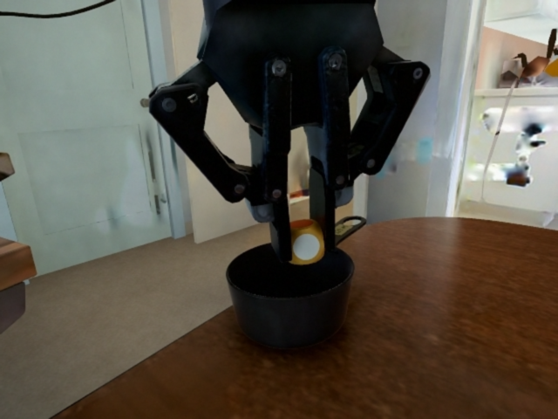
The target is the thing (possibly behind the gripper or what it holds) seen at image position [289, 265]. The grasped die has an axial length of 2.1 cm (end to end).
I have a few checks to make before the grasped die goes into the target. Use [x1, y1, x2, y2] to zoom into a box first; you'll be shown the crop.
[90, 99, 410, 419]
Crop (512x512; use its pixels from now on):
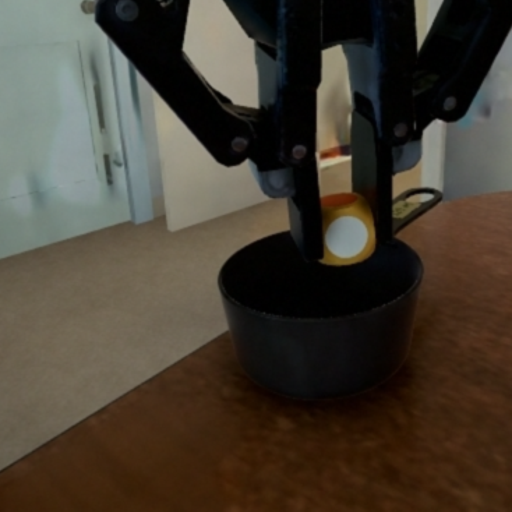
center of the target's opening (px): (319, 267)
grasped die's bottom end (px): (344, 255)
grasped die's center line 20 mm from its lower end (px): (337, 203)
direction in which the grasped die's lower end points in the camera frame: [0.14, 0.96, 0.24]
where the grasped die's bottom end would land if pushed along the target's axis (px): (344, 289)
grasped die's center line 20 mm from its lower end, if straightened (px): (343, 204)

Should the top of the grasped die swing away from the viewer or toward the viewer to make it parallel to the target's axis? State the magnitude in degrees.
toward, 3°

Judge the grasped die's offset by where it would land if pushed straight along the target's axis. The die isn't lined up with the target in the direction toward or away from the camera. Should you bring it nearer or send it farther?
Farther

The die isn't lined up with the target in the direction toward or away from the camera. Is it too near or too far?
Too near

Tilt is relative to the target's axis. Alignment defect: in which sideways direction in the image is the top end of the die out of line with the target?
Left

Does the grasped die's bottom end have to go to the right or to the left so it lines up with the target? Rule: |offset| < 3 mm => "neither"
left
